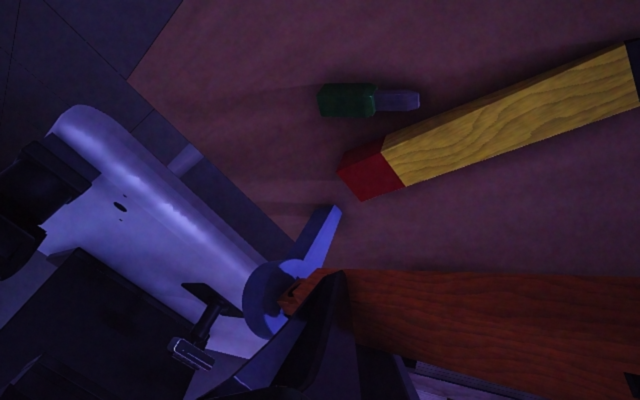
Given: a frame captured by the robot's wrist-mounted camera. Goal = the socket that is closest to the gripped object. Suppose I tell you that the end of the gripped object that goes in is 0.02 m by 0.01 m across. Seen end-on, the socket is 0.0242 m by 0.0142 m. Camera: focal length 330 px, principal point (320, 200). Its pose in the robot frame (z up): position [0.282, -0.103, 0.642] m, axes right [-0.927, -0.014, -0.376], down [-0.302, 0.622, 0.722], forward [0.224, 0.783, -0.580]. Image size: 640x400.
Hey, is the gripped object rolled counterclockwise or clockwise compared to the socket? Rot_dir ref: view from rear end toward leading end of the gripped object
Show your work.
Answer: Across its leading end, its midline runs from (279, 306) to (301, 284)
Matched to the socket, that would run from (282, 310) to (299, 281)
So it's rolled about 18° clockwise
=> clockwise
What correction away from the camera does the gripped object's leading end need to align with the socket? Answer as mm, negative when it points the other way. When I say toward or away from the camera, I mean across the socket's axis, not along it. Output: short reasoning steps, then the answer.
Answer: Leading end at (291, 295), socket at (296, 299)
Gap along the axis ≈ 1.9 mm
Pushed straight in, it lands at (289, 295)
Its miss has a component of 7.6 px closer to the camera
Scale that way ≈ 1.3 px/mm
Offset = 7.6 / 1.3 = 5.8 mm
=> 5.8
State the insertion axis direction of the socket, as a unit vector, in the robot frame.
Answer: [0.74, 0.68, 0.00]
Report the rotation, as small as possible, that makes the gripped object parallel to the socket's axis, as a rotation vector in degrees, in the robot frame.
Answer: [5, -6, -4]
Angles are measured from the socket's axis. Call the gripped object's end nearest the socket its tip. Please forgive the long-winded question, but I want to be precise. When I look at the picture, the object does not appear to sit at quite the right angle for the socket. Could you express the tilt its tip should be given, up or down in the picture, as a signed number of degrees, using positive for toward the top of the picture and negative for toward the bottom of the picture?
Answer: -4°
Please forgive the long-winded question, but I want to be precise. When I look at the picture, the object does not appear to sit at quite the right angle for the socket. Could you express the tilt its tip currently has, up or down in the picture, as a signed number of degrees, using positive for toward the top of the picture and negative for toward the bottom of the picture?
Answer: +4°
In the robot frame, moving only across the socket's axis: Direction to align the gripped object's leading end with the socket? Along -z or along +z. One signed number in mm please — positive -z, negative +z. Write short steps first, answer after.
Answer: Move down in the image ≈ 2.5 mm, along [-0.34, 0.37, 0.86]
Move farther from the camera ≈ 5.9 mm, along [-0.58, 0.64, -0.51]
z: 2.5 × 0.86 + 5.9 × -0.51 = -0.9 mm
=> 0.9
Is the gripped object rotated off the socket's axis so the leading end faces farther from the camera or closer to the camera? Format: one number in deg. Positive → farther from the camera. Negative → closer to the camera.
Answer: 7
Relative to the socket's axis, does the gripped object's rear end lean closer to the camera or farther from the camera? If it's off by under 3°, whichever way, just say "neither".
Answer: closer
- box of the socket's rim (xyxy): [279, 275, 311, 324]
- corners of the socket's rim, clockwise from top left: (297, 275), (311, 288), (295, 324), (279, 312)
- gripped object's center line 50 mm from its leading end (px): (346, 304)
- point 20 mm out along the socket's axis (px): (319, 300)
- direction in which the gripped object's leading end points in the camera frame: [-0.59, 0.15, 0.79]
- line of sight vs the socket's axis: 40°
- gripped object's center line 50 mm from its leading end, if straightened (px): (356, 295)
